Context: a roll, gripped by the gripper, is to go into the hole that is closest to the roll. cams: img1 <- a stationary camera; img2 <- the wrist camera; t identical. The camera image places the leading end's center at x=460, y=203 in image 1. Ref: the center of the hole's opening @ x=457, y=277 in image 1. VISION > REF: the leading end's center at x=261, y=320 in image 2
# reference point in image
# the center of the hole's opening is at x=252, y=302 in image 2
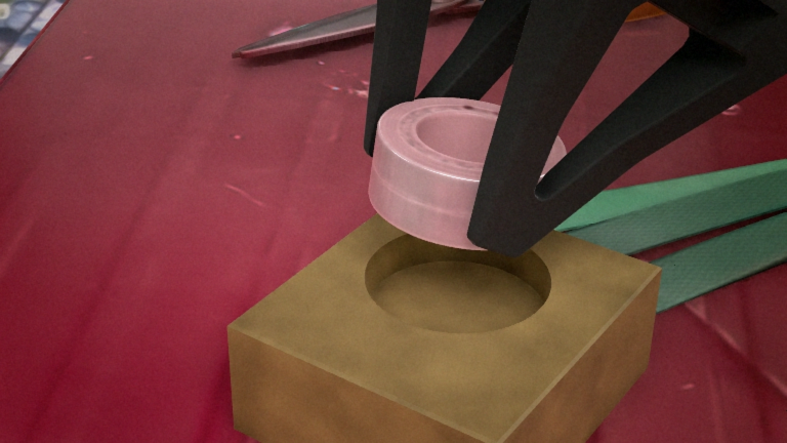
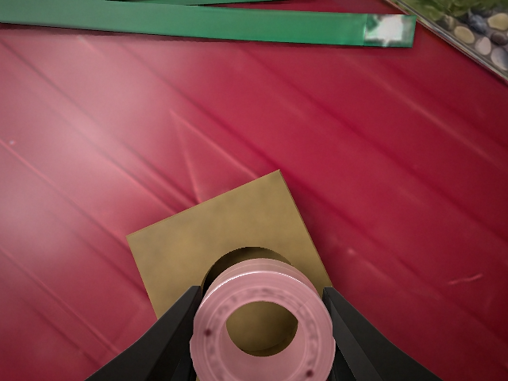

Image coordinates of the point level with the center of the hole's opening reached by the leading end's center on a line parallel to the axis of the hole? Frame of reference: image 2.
x=260, y=307
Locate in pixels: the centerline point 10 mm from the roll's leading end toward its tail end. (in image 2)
x=262, y=333
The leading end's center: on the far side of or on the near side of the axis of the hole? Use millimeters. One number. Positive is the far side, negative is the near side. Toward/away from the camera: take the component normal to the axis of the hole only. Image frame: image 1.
3.8
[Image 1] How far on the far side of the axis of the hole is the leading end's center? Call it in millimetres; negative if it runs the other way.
3.8
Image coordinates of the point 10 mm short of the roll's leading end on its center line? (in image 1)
x=467, y=163
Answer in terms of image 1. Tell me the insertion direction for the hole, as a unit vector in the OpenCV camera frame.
[-0.01, 0.85, 0.53]
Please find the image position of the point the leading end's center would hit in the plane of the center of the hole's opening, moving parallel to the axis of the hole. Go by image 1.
x=457, y=267
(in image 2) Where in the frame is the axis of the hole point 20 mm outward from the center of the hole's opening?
x=252, y=315
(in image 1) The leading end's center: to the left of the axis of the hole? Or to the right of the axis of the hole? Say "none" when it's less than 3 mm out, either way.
none
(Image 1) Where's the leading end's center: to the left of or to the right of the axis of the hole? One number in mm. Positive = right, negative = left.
-0.2
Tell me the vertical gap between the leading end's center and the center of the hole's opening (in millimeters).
17.3
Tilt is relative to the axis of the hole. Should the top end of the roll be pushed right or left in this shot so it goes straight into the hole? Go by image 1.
Left.
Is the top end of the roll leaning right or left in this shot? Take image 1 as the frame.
Right.
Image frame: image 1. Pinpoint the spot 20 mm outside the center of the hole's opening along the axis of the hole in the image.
x=461, y=201
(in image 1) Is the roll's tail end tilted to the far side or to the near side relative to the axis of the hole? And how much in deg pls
4 degrees to the far side
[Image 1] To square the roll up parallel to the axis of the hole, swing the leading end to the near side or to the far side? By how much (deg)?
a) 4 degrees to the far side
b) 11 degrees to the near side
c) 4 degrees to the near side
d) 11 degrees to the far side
a
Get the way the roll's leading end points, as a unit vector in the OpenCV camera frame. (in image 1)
[-0.13, 0.87, 0.48]
